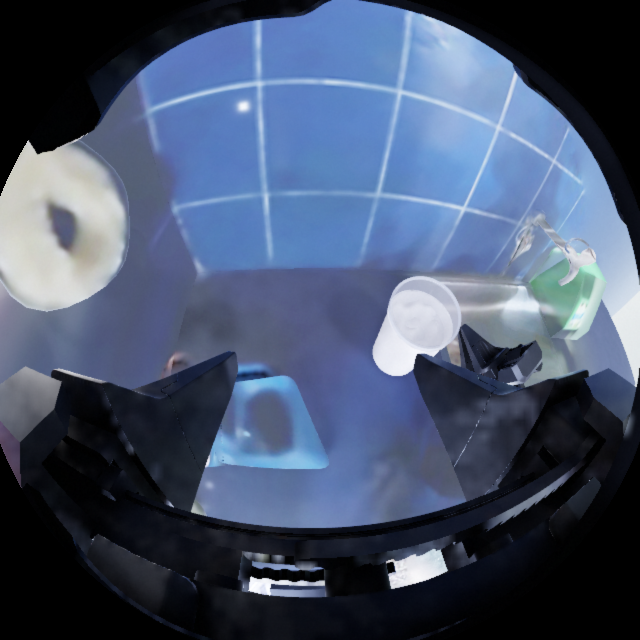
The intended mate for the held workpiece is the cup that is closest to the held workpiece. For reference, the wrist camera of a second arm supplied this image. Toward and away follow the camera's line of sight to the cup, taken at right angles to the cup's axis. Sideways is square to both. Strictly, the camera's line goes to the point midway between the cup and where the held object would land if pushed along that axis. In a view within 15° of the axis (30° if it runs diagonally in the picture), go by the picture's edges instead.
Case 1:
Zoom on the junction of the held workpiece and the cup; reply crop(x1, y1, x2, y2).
crop(360, 240, 490, 370)
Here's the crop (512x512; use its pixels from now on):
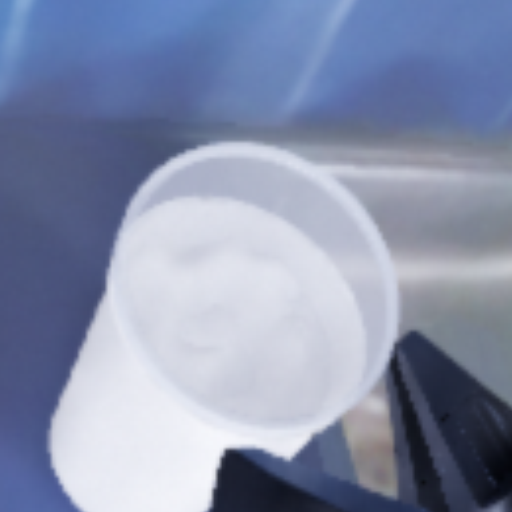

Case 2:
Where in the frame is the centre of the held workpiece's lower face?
[257, 286]

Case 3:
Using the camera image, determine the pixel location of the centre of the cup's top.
[243, 308]

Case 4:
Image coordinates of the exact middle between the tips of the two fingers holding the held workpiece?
[396, 341]

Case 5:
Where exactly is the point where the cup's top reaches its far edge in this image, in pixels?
[299, 230]

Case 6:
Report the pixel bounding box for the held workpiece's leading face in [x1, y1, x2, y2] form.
[112, 153, 389, 435]

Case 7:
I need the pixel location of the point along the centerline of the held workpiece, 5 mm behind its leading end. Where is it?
[261, 281]

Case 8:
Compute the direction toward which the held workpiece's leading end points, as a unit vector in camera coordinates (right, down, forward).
[0.07, 0.35, 0.93]

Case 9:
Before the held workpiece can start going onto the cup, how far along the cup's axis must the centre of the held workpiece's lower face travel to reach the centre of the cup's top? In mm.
14.1 mm

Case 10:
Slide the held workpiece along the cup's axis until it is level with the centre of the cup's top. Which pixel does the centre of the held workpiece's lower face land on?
[242, 306]

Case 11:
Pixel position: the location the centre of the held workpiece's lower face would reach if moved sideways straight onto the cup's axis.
[258, 288]

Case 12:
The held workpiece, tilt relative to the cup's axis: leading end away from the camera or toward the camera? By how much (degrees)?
13° away

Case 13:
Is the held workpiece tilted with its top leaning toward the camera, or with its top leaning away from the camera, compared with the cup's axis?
toward
